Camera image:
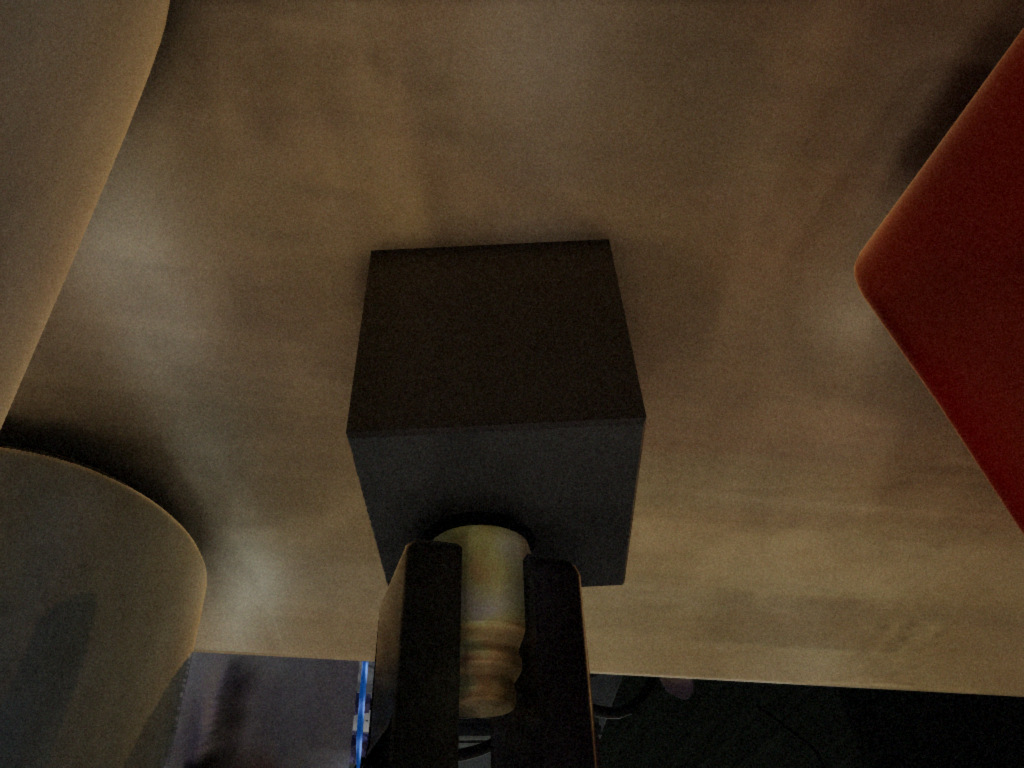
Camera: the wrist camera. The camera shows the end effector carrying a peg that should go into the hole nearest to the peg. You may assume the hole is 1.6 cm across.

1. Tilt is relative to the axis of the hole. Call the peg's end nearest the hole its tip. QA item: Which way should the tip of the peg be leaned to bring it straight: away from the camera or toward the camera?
The tip should be leaned 8° away from the camera.
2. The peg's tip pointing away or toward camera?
toward
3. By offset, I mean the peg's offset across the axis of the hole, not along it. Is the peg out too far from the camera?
No
